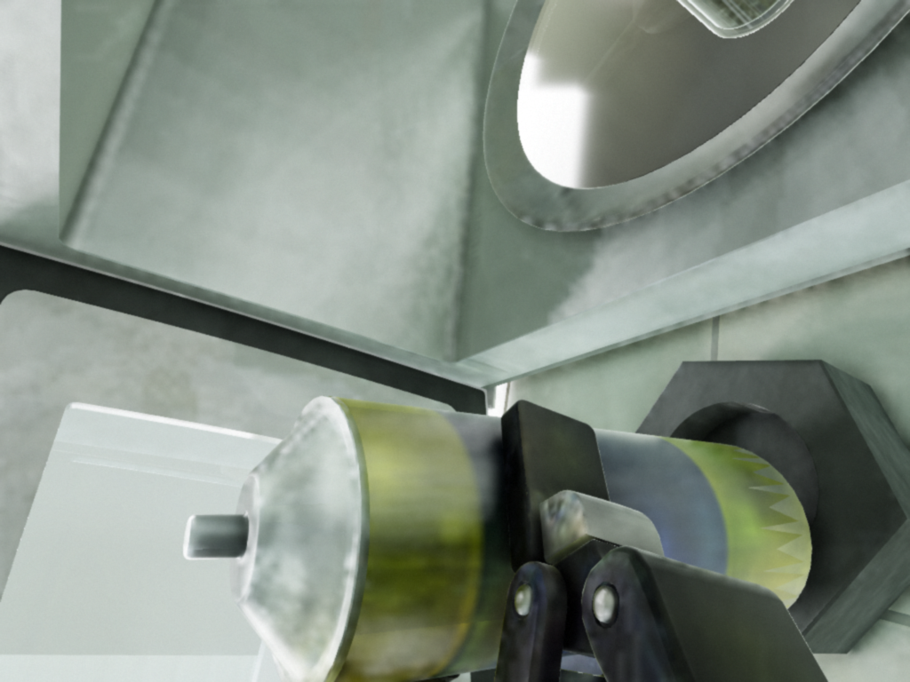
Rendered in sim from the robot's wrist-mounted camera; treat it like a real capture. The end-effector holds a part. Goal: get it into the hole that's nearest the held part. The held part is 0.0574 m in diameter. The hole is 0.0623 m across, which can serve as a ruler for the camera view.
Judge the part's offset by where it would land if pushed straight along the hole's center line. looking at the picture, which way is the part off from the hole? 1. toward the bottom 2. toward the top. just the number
1
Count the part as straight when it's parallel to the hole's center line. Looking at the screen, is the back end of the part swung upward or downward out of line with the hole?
downward
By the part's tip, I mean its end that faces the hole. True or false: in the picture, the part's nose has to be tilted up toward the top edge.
False
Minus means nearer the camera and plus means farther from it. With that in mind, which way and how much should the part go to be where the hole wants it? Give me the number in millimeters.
+9.9 mm
